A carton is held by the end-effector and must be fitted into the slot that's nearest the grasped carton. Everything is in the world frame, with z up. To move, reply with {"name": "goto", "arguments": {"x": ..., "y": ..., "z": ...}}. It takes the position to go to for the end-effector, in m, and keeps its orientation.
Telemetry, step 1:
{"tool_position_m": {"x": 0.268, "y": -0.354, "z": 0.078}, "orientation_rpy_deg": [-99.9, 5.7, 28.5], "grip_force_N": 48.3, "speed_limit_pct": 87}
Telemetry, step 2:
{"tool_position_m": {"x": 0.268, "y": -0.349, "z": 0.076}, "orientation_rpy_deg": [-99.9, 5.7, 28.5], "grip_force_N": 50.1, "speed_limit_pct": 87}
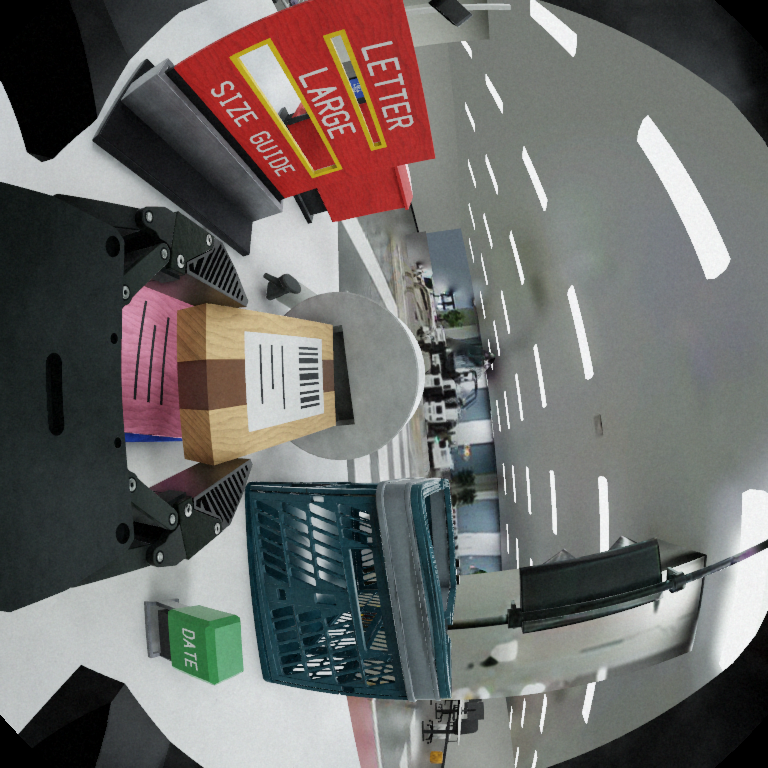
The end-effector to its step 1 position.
{"name": "goto", "arguments": {"x": 0.268, "y": -0.354, "z": 0.078}}
